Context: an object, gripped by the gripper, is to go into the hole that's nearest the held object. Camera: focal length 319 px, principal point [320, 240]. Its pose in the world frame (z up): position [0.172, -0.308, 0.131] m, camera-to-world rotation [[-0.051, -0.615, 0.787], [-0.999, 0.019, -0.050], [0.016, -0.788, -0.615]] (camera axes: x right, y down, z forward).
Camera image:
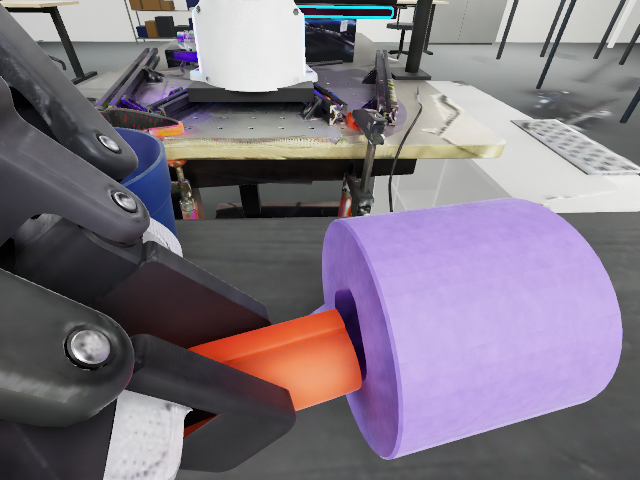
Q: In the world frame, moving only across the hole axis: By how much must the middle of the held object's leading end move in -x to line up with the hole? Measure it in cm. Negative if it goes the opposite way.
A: -0.1
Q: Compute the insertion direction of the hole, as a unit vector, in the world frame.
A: [0.19, -0.98, 0.00]
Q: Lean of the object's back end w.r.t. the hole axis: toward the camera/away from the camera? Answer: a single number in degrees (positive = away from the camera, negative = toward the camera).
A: -4
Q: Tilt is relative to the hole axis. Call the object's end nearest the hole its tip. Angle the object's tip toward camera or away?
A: toward
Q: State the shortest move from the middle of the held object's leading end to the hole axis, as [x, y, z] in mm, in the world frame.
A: [0.9, 0.2, 4.7]
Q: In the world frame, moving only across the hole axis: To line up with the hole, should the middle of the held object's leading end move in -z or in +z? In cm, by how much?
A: +z, 0.5 cm
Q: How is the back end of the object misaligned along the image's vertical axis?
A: Tilted down
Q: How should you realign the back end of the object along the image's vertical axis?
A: Tilt it up
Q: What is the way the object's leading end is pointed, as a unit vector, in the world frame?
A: [0.29, -0.96, -0.01]
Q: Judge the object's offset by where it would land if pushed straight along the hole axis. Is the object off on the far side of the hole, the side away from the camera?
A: Yes
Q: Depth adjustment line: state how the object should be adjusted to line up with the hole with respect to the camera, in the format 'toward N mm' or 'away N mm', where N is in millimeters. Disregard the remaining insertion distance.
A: toward 3 mm
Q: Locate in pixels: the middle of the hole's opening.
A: [348, 329]
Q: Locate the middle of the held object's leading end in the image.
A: [342, 344]
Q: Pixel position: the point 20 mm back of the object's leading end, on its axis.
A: [266, 367]
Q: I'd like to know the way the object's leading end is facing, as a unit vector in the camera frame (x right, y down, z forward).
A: [0.94, -0.19, 0.28]
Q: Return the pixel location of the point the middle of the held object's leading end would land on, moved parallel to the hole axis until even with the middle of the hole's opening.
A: [348, 343]
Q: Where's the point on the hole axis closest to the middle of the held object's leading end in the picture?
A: [342, 330]
